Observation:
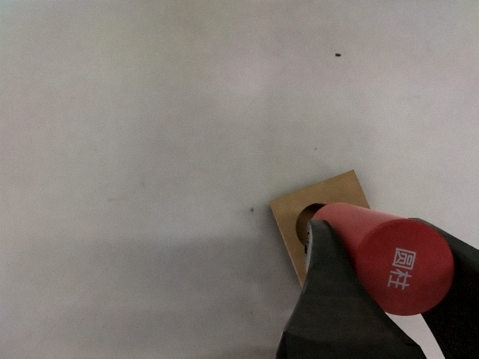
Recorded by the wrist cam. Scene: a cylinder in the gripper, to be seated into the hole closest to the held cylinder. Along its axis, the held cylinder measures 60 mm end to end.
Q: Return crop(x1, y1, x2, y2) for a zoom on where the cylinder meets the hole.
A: crop(240, 120, 410, 290)
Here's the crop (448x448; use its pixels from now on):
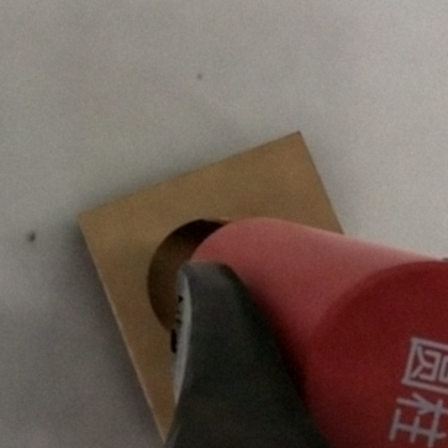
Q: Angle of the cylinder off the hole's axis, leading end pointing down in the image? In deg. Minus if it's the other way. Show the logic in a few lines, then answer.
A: Leading end at (260, 294)
50 mm back along its center line: (380, 369)
If it were straight, that would be at (353, 322)
The difference has a component of 47.7 px down in the image
At about 8.3 px/mm, that's 47.7 / 8.3 = 5.7 mm
Its rear end leans asin(5.7 / 50) = 7° that way, so its leading end points up in the image
=> -7
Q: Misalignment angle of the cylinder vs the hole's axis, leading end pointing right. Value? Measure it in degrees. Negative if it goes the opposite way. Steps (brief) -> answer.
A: Leading end at (260, 294)
50 mm back along its center line: (380, 369)
If it were straight, that would be at (353, 322)
The difference has a component of 26.7 px right
At about 8.45 px/mm, that's 26.7 / 8.45 = 3.2 mm
Its rear end leans asin(3.2 / 50) = 4° that way, so its leading end points left
=> -4
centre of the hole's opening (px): (217, 284)
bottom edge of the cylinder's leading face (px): (260, 372)
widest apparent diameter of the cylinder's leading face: 158 px
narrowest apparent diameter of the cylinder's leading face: 153 px
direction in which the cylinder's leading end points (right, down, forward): [0.03, -0.02, 1.00]
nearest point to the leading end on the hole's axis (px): (244, 293)
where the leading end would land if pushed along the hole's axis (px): (231, 285)
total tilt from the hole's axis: 8°
